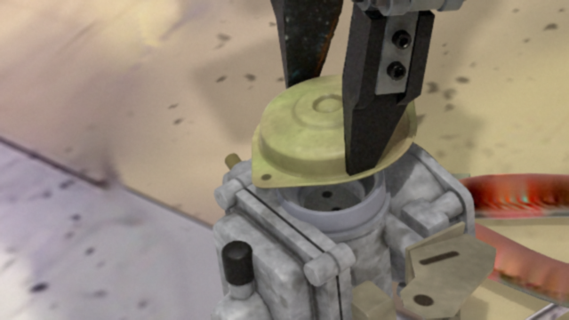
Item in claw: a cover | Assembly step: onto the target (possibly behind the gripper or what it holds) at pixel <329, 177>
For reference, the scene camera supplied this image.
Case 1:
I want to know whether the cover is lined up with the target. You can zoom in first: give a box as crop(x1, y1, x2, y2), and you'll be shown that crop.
crop(170, 0, 430, 260)
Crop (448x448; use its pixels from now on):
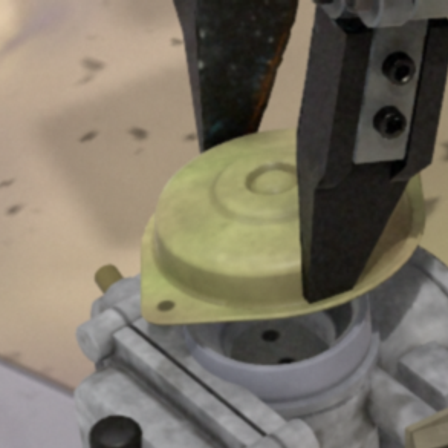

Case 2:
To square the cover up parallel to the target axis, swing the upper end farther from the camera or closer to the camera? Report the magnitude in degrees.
closer, 4°

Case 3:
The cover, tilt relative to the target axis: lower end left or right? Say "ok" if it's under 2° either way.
right

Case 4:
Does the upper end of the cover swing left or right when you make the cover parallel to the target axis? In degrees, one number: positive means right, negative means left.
4

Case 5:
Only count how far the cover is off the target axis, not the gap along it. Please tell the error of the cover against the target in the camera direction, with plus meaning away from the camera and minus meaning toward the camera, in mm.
+9.3 mm

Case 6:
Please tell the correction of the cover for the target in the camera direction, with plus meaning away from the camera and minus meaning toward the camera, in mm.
-9.3 mm

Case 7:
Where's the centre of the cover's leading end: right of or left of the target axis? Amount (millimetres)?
right, 2.7 mm

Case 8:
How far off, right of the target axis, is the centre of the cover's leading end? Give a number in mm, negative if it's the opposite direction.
2.7
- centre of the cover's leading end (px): [282, 232]
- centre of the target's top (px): [275, 306]
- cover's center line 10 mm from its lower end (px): [274, 187]
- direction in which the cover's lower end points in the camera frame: [0.16, 0.80, 0.58]
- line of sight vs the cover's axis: 55°

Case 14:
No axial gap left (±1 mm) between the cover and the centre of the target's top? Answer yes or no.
no
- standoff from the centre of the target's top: 9.5 mm
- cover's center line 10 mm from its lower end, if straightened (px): [278, 189]
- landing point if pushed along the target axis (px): [286, 272]
